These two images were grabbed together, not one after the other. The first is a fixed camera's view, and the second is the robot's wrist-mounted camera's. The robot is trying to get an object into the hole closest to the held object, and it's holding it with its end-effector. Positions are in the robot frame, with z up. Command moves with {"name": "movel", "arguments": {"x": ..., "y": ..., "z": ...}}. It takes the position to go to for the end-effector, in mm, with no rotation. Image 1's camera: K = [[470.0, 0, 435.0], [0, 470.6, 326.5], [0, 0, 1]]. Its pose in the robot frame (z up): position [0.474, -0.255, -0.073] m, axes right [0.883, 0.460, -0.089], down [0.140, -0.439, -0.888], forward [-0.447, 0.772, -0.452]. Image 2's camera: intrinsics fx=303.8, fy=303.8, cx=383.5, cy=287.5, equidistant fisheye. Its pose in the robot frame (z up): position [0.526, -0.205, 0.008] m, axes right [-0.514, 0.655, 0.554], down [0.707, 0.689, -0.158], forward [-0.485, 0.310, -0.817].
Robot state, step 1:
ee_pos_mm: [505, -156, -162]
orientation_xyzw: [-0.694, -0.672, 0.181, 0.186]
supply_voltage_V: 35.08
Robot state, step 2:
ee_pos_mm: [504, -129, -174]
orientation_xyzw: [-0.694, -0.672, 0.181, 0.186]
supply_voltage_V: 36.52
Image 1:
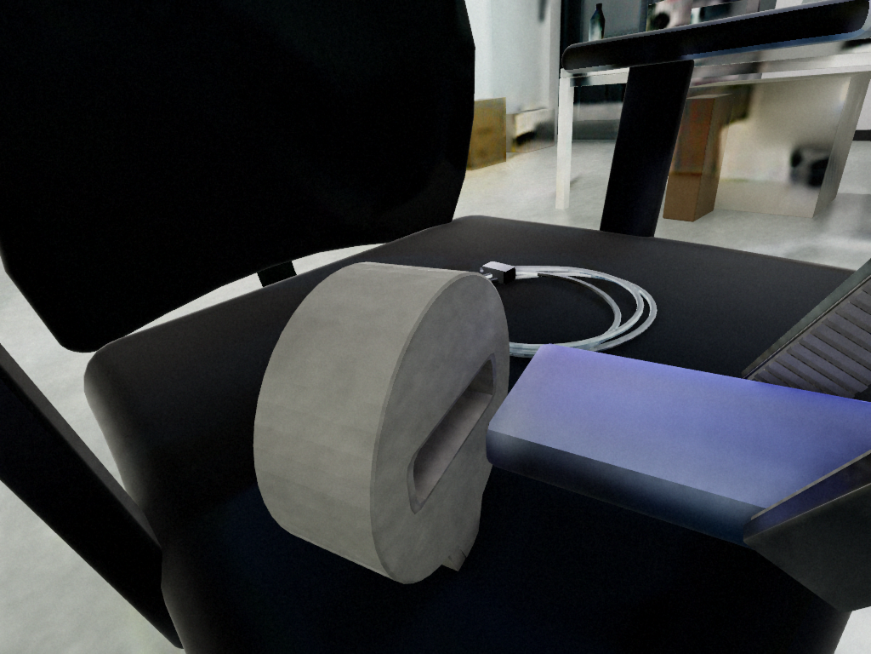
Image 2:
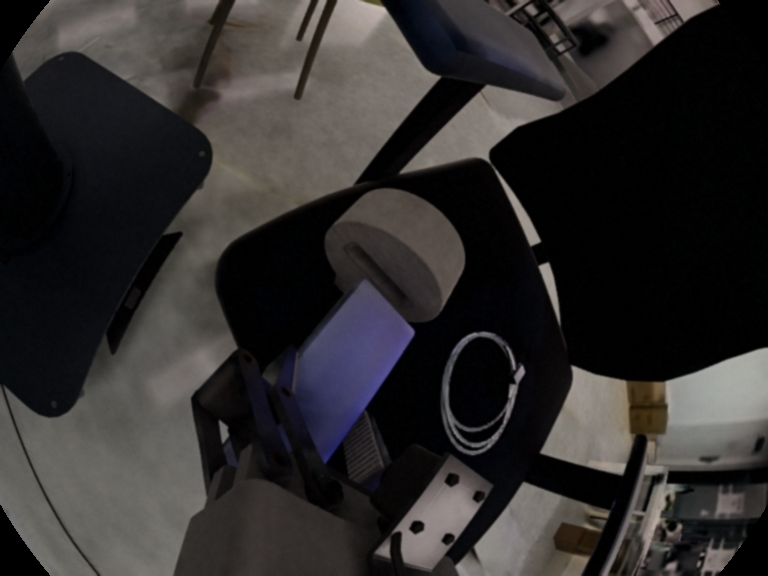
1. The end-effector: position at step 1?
[505, -156, -162]
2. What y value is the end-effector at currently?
-129
